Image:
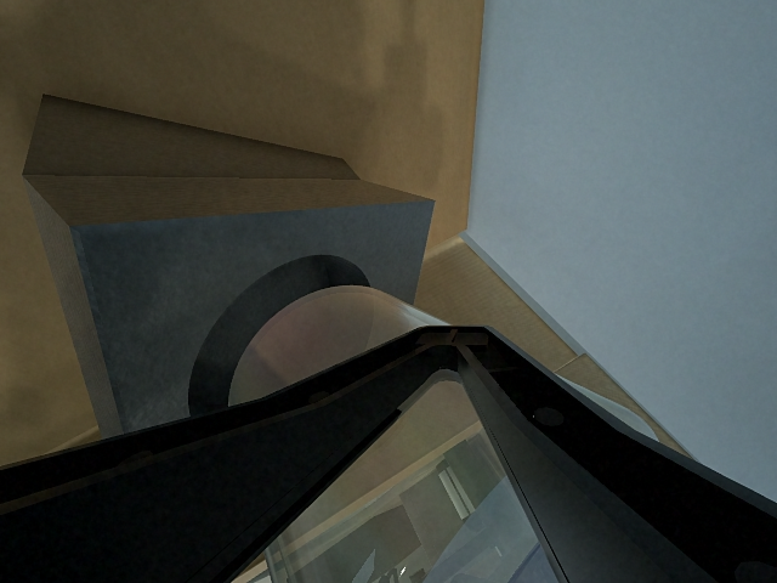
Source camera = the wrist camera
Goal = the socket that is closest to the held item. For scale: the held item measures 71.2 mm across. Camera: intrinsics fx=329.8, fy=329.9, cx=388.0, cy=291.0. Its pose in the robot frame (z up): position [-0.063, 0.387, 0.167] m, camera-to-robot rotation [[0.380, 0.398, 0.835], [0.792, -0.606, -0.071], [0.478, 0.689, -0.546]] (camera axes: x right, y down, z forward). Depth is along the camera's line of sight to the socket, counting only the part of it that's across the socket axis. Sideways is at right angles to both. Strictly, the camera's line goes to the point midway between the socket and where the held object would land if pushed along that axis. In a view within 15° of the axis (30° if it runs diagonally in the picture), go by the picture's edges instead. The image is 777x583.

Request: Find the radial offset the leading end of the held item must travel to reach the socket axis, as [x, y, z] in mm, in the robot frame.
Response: [-5.2, 1.0, -0.4]
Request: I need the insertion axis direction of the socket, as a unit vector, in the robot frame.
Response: [0.00, -0.41, -0.91]
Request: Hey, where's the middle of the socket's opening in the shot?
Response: [302, 355]
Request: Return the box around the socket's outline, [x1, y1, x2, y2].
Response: [189, 254, 373, 451]
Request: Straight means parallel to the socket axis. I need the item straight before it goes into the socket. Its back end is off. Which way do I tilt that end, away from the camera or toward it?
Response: Away from the camera.
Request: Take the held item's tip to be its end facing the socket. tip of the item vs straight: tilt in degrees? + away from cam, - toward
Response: +25°
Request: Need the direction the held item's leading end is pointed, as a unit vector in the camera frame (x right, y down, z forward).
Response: [-0.51, -0.20, 0.84]
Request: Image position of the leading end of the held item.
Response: [342, 386]
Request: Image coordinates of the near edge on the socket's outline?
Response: [232, 301]
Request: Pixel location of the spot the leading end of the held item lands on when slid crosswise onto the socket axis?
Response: [336, 381]
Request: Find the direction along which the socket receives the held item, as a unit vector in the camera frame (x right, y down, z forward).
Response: [-0.76, -0.38, 0.53]
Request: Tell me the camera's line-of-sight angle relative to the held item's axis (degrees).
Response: 36°
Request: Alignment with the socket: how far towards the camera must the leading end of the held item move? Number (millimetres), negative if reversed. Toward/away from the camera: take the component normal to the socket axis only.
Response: +5.3
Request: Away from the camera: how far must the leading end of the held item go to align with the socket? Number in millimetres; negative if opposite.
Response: -5.3
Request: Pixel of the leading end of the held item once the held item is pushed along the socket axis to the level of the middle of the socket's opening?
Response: [309, 361]
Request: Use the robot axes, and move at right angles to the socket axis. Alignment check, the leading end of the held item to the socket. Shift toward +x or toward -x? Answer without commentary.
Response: -x
